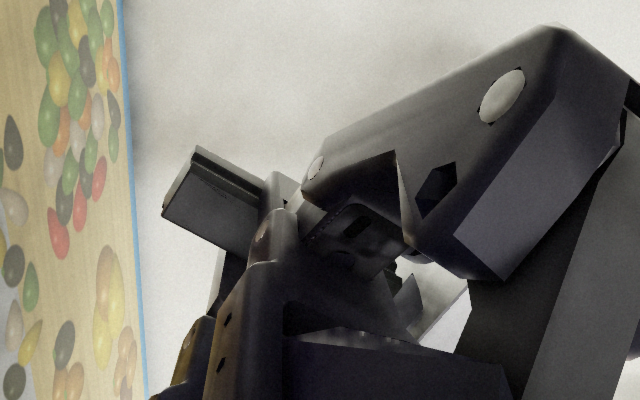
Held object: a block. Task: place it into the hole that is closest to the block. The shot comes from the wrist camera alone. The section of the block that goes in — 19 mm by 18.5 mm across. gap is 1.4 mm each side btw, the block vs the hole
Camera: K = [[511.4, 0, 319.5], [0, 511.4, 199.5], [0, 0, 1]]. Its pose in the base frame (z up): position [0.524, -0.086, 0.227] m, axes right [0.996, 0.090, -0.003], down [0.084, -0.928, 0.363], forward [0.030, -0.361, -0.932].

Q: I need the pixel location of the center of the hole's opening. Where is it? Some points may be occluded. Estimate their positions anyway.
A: (395, 317)

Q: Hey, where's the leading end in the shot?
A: (380, 288)

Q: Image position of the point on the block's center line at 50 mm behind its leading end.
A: (237, 214)

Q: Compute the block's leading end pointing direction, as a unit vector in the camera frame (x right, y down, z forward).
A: [0.82, 0.46, 0.35]

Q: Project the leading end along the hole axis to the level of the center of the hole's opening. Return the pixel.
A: (391, 294)

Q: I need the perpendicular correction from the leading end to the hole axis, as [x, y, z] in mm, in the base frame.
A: [-0.1, -0.2, 11.9]

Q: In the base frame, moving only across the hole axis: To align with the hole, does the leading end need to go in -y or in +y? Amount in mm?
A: -y, 0.2 mm

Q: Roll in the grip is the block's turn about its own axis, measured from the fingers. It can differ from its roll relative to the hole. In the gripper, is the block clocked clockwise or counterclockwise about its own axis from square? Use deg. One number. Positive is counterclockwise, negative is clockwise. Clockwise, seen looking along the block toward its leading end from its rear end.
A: -2

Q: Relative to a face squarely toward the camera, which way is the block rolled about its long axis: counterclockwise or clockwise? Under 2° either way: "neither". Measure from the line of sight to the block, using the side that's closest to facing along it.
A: clockwise

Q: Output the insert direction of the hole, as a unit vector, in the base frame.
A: [0.88, -0.48, 0.00]

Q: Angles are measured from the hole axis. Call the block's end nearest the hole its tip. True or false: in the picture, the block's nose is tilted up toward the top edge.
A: True

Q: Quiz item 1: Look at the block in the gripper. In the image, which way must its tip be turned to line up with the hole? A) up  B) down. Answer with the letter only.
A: B

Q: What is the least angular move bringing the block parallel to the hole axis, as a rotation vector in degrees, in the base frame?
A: [-4, -8, 0]

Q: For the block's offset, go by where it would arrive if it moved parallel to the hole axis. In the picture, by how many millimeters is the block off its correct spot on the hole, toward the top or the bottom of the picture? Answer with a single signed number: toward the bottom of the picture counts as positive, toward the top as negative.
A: -5.0 mm

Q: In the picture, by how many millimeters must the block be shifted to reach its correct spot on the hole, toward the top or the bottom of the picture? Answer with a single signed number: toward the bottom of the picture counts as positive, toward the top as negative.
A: +5.0 mm

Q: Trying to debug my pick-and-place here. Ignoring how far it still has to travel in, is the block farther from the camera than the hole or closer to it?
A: Farther

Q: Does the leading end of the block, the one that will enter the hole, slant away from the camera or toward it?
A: away

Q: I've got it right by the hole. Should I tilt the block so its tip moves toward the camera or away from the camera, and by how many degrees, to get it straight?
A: Tip toward the camera, 8°

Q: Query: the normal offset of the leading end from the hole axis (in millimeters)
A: 11.9 mm
